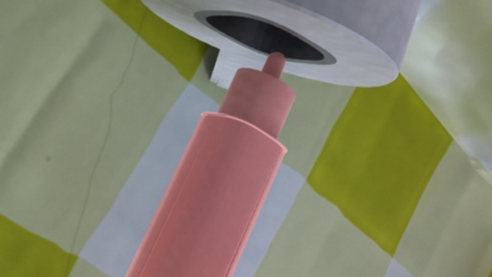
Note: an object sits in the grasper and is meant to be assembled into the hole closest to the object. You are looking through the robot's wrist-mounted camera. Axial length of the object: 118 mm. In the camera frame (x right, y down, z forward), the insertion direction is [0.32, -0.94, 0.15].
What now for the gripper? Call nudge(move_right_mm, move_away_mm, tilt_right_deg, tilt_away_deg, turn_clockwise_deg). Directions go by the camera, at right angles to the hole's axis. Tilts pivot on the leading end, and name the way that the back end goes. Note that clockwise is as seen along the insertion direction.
nudge(-3.4, -1.9, 5, 8, 0)
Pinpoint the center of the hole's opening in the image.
(264, 38)
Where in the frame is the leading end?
(279, 53)
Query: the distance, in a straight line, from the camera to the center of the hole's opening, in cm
12.4 cm
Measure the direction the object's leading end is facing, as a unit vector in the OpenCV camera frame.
[0.39, -0.88, 0.29]
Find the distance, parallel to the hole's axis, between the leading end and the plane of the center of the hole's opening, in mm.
1.1 mm
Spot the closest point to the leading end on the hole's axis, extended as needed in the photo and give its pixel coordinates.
(262, 44)
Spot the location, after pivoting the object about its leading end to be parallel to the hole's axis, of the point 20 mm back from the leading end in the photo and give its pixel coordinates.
(243, 159)
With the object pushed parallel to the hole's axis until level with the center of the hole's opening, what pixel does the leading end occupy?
(281, 47)
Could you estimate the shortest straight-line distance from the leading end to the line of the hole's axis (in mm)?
3.9
